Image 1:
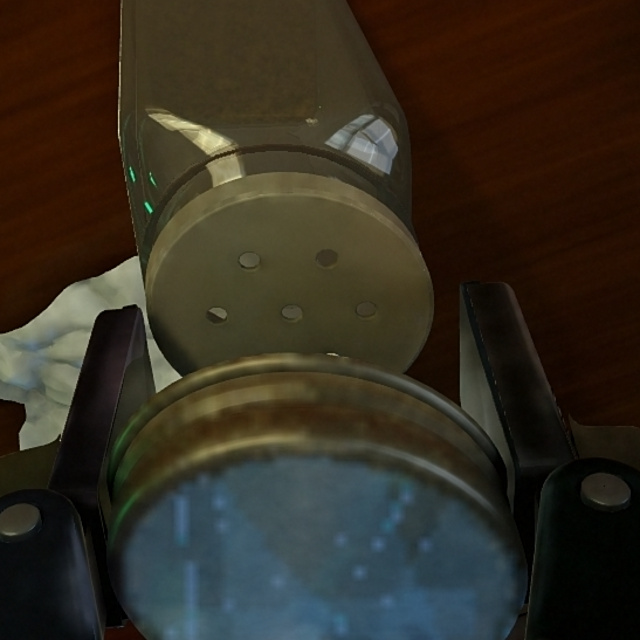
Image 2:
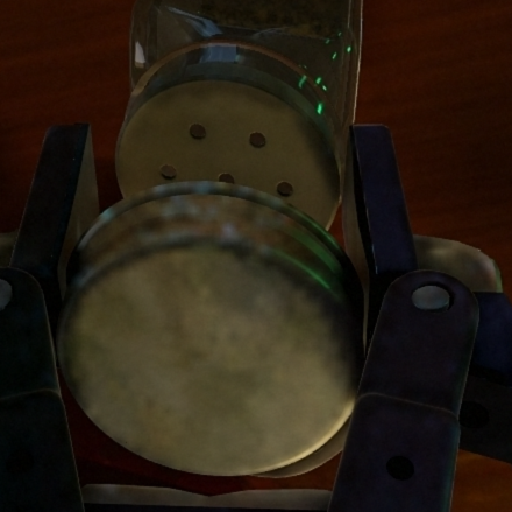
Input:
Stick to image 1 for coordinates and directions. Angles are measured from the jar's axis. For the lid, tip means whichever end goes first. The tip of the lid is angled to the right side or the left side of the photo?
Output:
It is angled to the right side.
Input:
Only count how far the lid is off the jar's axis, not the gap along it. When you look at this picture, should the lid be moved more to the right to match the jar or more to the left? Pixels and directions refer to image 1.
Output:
right
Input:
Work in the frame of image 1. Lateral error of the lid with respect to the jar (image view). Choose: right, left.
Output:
Left
